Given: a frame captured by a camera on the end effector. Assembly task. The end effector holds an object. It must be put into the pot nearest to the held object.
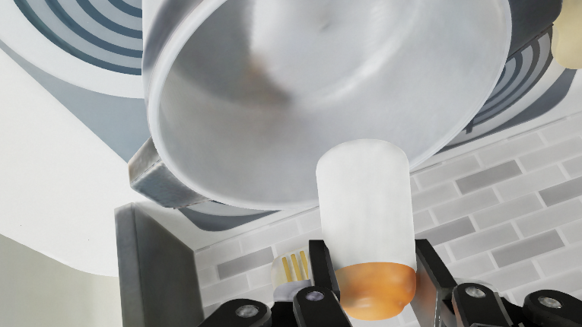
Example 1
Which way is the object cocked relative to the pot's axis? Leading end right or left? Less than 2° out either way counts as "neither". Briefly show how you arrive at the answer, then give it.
Leading end at [361, 162]
50 mm back along its center line: [372, 288]
If it were straight, that would be at [408, 281]
The difference has a component of 35.9 px left
At about 3.01 px/mm, that's 35.9 / 3.01 = 11.9 mm
Its tail end leans asin(11.9 / 50) = 14° that way, so its leading end points right
=> right
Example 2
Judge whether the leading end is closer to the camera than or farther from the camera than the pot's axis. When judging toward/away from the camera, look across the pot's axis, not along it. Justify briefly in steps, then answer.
Leading end at [361, 162], pot at [336, 114]
Gap along the axis ≈ 7.6 mm
Pushed straight in, it lands at [355, 146]
Its miss has a component of 36.5 px farther from the camera
Scale that way ≈ 1.6 px/mm
Offset = 36.5 / 1.6 = 22.8 mm
=> farther
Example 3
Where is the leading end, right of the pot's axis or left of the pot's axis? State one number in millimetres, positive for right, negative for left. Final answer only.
+2.1
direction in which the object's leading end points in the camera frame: [-0.03, -0.90, 0.44]
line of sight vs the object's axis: 58°
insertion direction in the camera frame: [-0.26, -0.85, 0.46]
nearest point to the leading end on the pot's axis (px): [342, 131]
